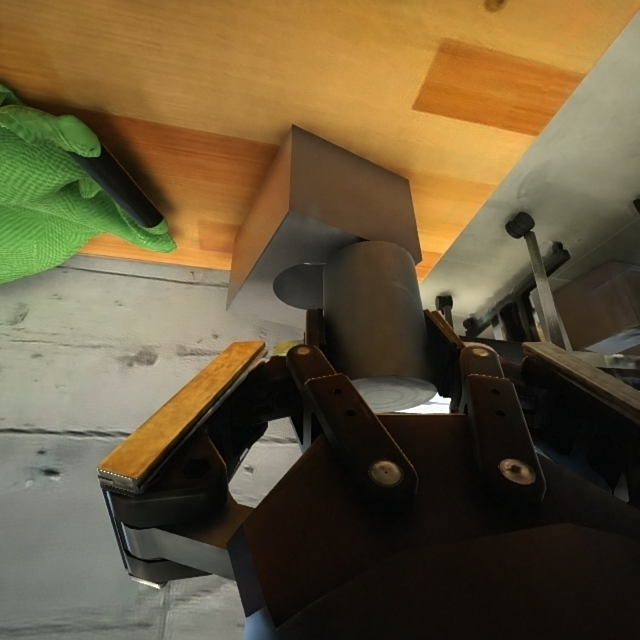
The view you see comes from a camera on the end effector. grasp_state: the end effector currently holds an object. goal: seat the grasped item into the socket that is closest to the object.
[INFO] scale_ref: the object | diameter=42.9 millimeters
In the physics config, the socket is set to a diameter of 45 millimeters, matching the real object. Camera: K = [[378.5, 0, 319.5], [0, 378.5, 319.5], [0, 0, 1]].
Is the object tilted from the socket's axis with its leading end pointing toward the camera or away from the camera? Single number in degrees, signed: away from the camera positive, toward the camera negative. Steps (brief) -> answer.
Leading end at [368, 271]
50 mm back along its center line: [378, 370]
If it were straight, that would be at [376, 372]
The difference has a component of 1.6 px toward the camera
At about 0.9 px/mm, that's 1.6 / 0.9 = 1.8 mm
Its tail end leans asin(1.8 / 50) = 2° that way, so its leading end points away from the camera
So: 2
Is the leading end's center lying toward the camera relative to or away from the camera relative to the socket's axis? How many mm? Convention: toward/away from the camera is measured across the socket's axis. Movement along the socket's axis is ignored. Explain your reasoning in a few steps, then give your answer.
Leading end at [368, 271], socket at [316, 288]
Gap along the axis ≈ 3.4 mm
Pushed straight in, it lands at [367, 265]
Its miss has a component of 20.3 px toward the camera
Scale that way ≈ 1.16 px/mm
Offset = 20.3 / 1.16 = 17.5 mm
So: Toward, 17.5 mm
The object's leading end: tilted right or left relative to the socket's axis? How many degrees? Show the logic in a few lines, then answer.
Leading end at [368, 271]
50 mm back along its center line: [378, 370]
If it were straight, that would be at [376, 372]
The difference has a component of 0.9 px right
At about 2.48 px/mm, that's 0.9 / 2.48 = 0.4 mm
Its tail end leans asin(0.4 / 50) = 0° that way
So: 0°
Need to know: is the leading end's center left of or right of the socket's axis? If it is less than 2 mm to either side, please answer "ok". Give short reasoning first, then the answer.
Leading end at [368, 271], socket at [316, 288]
Gap along the axis ≈ 3.4 mm
Pushed straight in, it lands at [367, 265]
Its miss has a component of 52.3 px right
Scale that way ≈ 2.01 px/mm
Offset = 52.3 / 2.01 = 26.0 mm
So: Right
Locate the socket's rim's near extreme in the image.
[312, 262]
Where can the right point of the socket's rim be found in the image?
[359, 286]
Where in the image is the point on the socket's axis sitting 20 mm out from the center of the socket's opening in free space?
[316, 322]
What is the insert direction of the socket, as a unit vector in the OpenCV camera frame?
[-0.01, -0.88, 0.48]
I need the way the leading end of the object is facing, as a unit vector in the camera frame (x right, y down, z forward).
[-0.01, -0.86, 0.51]
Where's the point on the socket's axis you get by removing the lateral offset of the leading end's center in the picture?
[316, 294]
